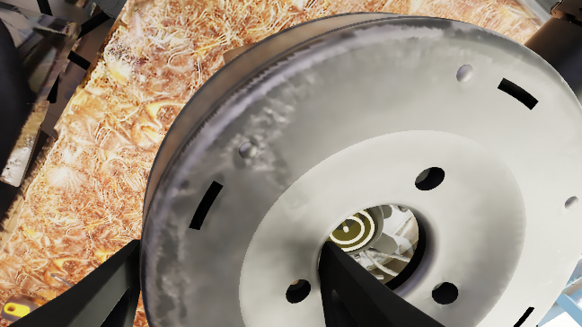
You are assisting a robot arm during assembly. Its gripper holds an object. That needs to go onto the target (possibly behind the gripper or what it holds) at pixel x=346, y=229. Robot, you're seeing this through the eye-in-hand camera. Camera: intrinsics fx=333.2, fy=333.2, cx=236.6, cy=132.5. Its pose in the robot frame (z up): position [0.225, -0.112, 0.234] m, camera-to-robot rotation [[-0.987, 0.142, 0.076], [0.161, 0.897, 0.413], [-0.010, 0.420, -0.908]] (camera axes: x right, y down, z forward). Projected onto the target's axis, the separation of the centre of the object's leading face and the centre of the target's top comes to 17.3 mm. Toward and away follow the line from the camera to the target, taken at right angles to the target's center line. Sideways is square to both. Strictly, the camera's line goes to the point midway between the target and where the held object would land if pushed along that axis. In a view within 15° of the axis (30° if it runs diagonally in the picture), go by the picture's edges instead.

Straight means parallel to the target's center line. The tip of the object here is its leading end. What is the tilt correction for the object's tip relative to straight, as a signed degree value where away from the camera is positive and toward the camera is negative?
-1.6°
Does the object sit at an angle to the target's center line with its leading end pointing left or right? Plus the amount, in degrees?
left, 11.0 degrees
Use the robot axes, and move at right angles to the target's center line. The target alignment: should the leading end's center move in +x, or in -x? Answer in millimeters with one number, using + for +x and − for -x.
-5.1
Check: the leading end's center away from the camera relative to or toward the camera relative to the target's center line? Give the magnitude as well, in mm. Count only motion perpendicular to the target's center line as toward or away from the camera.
toward, 21.5 mm
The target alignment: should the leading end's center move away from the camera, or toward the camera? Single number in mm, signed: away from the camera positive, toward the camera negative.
21.5
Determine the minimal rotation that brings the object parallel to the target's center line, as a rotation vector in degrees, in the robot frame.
[-5, 10, 0]
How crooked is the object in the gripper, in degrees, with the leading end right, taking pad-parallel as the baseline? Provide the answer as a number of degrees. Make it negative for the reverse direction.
-8.8
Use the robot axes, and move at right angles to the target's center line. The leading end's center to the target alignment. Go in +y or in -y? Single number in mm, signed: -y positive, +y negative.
-20.9
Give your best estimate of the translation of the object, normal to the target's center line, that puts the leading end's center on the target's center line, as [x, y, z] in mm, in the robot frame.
[-5.1, 20.9, 0.0]
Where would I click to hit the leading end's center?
(344, 219)
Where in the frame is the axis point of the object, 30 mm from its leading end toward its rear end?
(388, 274)
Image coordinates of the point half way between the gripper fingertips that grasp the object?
(231, 255)
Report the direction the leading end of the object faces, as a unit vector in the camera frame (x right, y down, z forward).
[-0.15, -0.32, 0.94]
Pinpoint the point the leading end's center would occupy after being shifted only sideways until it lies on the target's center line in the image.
(358, 257)
